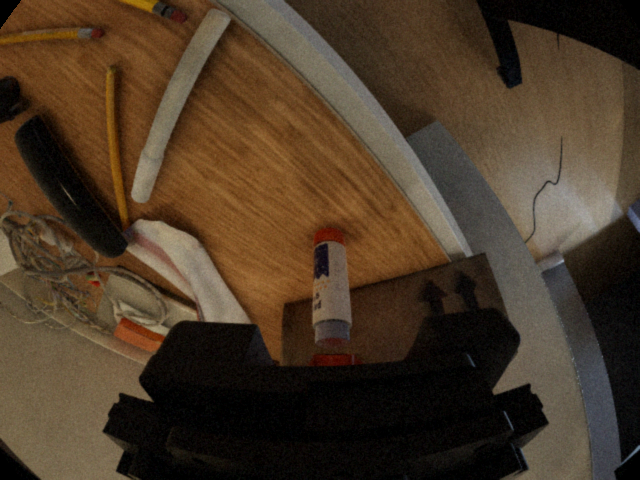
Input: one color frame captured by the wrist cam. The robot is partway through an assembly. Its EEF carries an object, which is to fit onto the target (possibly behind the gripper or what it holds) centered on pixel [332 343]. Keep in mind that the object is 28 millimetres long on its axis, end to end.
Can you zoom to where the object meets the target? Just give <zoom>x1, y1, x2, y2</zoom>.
<zoom>280, 300, 380, 400</zoom>
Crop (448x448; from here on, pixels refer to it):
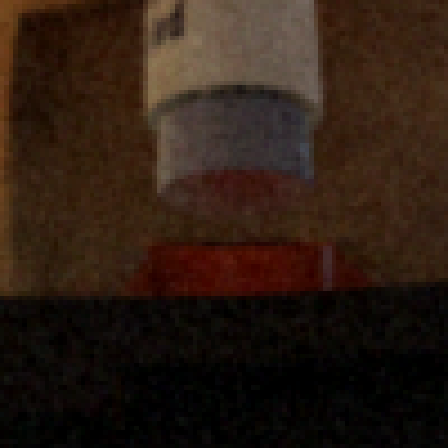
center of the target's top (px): (236, 195)
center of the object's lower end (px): (240, 244)
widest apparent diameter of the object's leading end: 194 px
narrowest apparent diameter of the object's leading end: 6 px
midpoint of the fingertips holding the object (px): (231, 268)
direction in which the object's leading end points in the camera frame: [0.00, -0.92, 0.39]
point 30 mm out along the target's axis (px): (237, 402)
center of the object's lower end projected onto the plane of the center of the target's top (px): (240, 195)
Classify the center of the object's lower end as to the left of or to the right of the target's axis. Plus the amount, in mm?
right, 0.5 mm
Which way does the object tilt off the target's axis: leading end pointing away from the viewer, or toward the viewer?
toward
